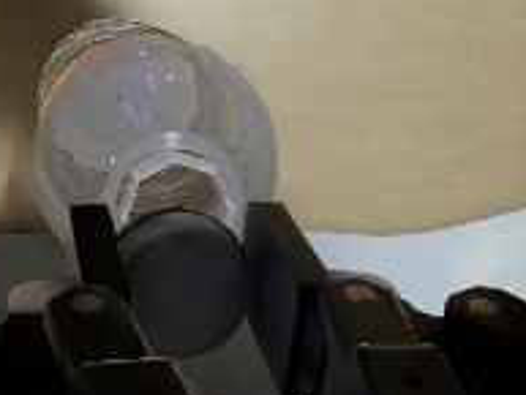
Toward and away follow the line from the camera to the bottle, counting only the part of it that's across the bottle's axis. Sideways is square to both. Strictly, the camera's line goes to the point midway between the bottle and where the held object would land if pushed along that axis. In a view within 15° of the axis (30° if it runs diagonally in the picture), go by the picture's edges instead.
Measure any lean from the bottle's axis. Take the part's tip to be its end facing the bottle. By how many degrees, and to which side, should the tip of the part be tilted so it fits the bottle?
5° to the right
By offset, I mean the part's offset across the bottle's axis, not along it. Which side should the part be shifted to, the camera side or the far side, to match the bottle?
The camera side, 7.0 mm.
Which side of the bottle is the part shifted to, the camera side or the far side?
The far side, 7.0 mm.
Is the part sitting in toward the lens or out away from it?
out
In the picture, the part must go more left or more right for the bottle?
More right
